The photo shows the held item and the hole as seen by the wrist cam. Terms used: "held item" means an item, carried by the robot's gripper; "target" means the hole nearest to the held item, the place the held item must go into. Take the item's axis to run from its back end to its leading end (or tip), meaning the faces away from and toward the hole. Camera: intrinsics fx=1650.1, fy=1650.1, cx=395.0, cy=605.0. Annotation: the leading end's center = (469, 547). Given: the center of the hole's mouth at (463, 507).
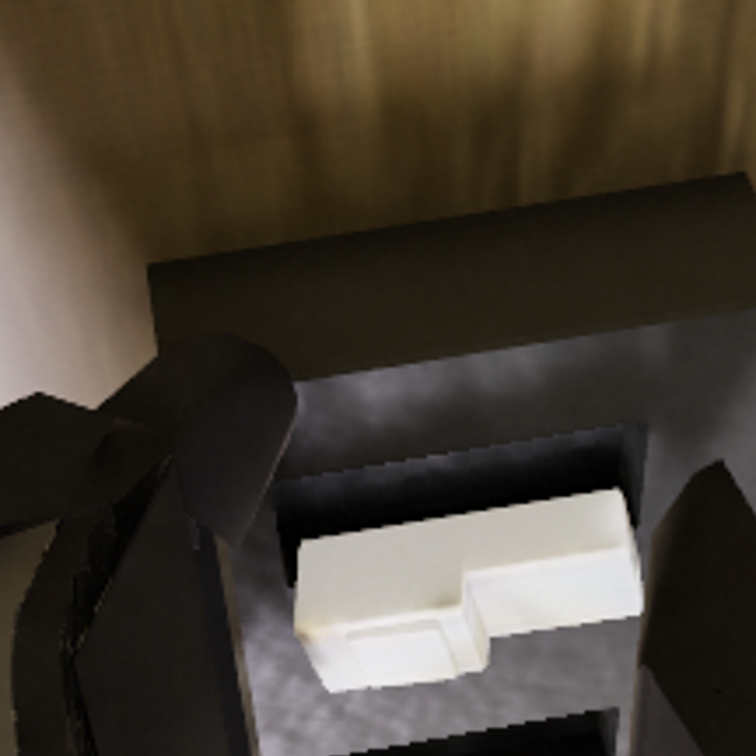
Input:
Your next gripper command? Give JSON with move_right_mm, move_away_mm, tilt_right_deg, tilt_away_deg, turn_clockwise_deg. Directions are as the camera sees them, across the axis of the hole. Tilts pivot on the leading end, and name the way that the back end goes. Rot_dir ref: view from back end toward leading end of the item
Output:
{"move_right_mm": 0.4, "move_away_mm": -0.6, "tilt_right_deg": 11, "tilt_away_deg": 1, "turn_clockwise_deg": 13}
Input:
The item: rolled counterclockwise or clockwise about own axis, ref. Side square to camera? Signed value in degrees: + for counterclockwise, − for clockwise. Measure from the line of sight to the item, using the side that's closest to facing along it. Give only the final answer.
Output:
13
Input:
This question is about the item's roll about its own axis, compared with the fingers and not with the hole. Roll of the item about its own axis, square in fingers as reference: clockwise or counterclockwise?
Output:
counterclockwise
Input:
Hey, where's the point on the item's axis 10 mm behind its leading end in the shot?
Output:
(471, 649)
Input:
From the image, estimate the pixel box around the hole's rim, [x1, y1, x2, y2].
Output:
[270, 419, 649, 589]
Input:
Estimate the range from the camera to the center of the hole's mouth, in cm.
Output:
13.4 cm
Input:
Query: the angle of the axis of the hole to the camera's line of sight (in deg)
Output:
50
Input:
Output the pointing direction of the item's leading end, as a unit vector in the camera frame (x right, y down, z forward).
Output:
[0.01, -0.79, 0.61]
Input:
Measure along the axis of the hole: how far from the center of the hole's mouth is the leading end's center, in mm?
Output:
3.7 mm
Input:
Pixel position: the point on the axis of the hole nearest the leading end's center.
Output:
(472, 541)
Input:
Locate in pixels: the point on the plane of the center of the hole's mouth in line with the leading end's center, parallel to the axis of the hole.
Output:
(460, 513)
